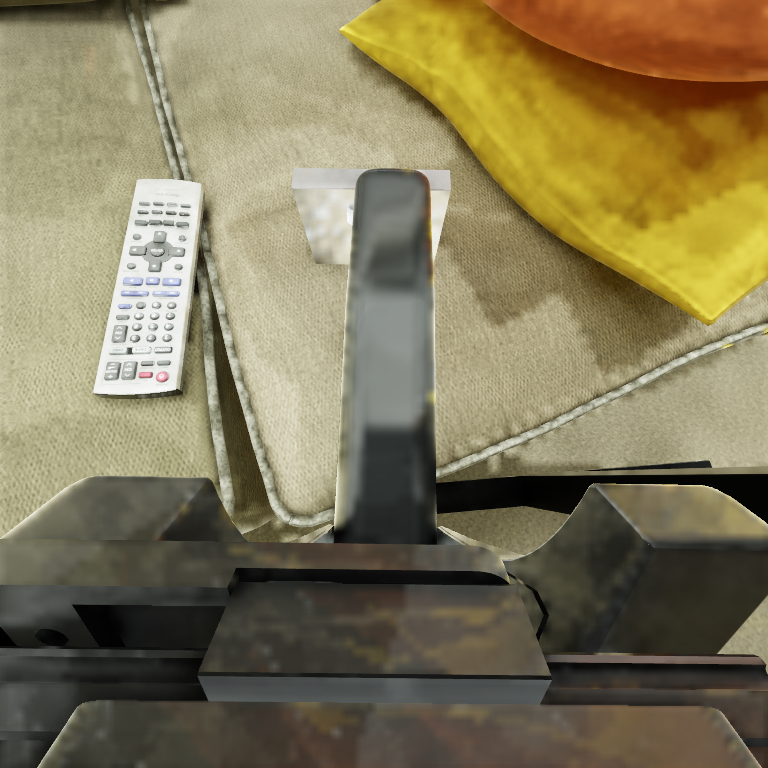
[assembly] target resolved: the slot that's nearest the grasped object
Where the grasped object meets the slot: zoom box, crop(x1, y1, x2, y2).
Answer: crop(160, 10, 630, 480)
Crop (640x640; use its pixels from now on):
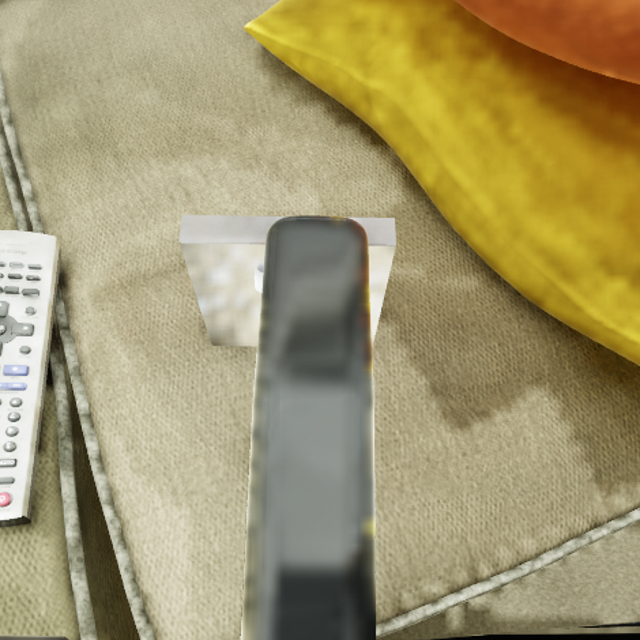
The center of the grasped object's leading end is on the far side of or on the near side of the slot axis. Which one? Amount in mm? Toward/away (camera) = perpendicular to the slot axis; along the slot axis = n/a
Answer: 28.0 mm to the near side
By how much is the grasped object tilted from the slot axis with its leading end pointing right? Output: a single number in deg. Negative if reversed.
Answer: 0
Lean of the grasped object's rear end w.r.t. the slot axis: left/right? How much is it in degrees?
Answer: 0°
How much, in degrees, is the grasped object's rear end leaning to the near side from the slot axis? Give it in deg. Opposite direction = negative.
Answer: -8
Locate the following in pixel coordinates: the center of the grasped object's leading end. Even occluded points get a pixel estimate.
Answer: (317, 230)
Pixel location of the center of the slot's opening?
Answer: (299, 279)
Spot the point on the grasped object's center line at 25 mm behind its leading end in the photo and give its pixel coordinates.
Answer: (316, 284)
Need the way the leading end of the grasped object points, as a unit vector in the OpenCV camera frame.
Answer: [0.02, -0.99, 0.15]
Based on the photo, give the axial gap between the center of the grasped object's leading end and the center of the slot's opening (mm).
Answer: 2.6
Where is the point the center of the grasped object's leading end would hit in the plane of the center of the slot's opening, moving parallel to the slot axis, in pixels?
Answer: (317, 225)
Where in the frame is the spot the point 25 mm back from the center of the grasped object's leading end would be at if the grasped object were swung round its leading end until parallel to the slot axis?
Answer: (316, 278)
